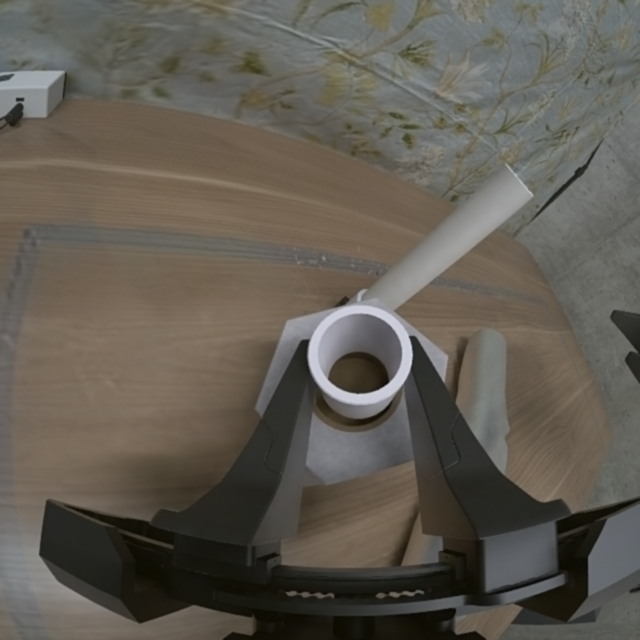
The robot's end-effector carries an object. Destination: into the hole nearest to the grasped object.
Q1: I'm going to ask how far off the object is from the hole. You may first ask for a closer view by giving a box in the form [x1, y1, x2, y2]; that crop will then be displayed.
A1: [240, 270, 430, 460]
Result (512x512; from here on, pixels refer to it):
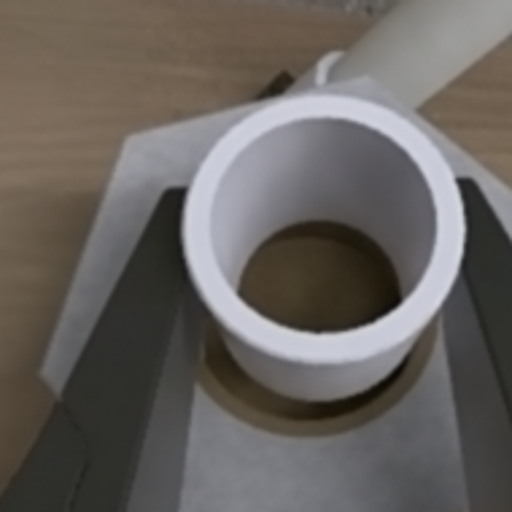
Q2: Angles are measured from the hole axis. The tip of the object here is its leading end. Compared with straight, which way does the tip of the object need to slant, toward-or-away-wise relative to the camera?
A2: Toward the camera
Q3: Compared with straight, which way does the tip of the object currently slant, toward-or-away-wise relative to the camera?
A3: Away from the camera
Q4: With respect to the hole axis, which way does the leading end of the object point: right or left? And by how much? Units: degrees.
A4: 0°
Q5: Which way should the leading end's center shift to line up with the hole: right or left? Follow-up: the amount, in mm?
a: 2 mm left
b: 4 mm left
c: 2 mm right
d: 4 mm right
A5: a
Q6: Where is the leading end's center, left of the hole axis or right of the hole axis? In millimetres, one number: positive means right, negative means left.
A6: 2
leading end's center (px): (319, 298)
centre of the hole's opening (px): (307, 305)
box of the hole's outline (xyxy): [191, 199, 422, 420]
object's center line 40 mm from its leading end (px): (323, 222)
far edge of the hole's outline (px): (311, 198)
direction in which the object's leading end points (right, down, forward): [0.10, 0.40, 0.91]
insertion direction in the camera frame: [0.10, 0.47, 0.88]
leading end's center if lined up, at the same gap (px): (307, 300)
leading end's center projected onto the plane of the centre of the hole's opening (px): (318, 303)
